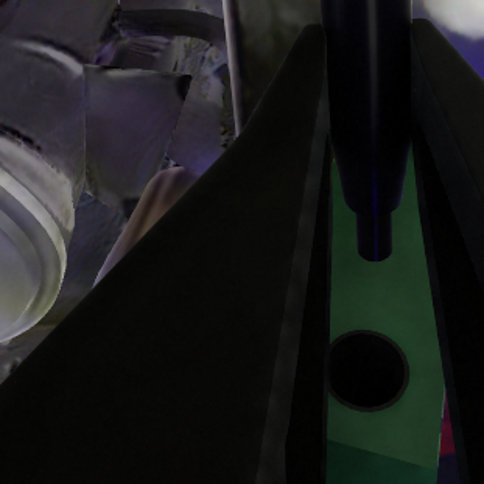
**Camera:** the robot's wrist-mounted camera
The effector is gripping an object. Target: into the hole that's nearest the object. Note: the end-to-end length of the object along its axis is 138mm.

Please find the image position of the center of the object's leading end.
(374, 247)
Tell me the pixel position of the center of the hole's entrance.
(365, 368)
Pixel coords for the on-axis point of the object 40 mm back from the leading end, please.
(366, 19)
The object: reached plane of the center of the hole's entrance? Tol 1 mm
No
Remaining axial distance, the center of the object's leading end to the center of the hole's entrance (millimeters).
27 mm
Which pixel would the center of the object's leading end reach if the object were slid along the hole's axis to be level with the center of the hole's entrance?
(366, 370)
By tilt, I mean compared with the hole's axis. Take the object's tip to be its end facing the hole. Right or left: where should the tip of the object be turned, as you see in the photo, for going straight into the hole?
left
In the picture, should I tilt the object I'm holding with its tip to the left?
Yes
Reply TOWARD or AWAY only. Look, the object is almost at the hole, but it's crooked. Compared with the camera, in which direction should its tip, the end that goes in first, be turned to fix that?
AWAY
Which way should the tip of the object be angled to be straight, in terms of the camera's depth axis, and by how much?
Away from the camera, 2°
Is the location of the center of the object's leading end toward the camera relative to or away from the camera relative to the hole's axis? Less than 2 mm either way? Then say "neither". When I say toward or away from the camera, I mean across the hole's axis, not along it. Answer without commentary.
neither
